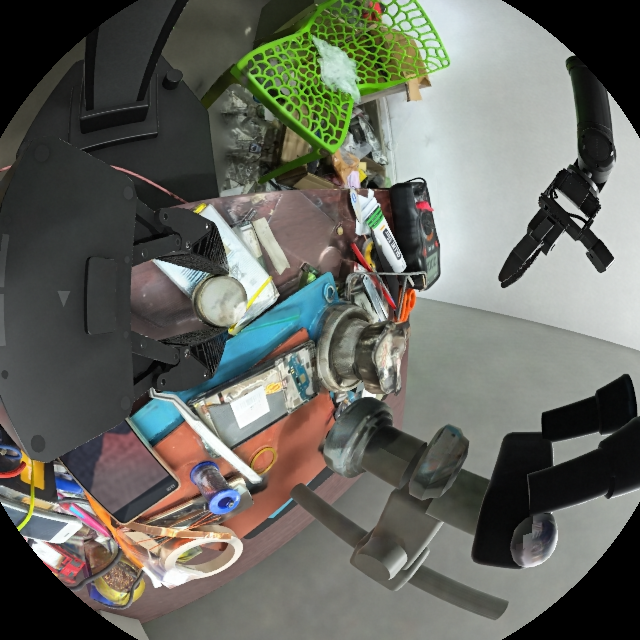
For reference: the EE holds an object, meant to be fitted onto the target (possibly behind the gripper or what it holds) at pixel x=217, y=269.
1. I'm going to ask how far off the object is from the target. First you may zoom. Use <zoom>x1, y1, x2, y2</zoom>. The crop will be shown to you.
<zoom>60, 120, 340, 400</zoom>
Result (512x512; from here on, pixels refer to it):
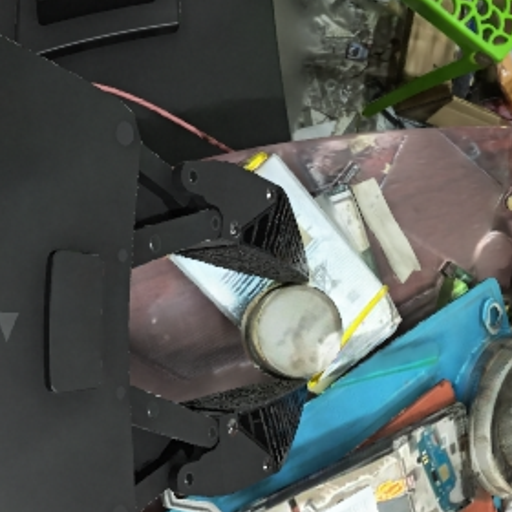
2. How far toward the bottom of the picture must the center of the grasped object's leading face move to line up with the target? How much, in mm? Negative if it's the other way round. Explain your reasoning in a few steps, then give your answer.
Leading end at (286, 331), target at (287, 272)
Gap along the axis ≈ 12.2 mm
Pushed straight on, it lands at (277, 327)
Its miss has a component of 55.5 px toward the bottom of the picture
Scale that way ≈ 2.17 px/mm
Offset = 55.5 / 2.17 = 25.6 mm
Answer: -25.6
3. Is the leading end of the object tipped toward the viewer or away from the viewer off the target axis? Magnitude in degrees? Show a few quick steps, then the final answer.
If it were straight, the object would be seen about 23° from end-on
It's seen about 16° from end-on
Its tail end leans 23 - 16 = 7° toward the viewer, so its leading end points away from the viewer
Answer: away, 7°
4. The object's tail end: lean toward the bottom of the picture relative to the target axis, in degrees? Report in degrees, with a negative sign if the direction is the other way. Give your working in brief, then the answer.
Leading end at (286, 331)
20 mm back along its center line: (300, 331)
If it were straight, that would be at (304, 338)
The difference has a component of 6.4 px toward the top of the picture
At about 2.47 px/mm, that's 6.4 / 2.47 = 2.6 mm
Its tail end leans asin(2.6 / 20) = 7° that way, so its leading end points toward the bottom of the picture
Answer: -7
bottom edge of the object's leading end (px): (277, 378)
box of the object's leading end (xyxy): [240, 283, 329, 379]
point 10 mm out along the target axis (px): (295, 273)
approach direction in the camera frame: [-0.70, -0.21, 0.69]
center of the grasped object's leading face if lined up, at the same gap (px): (297, 274)
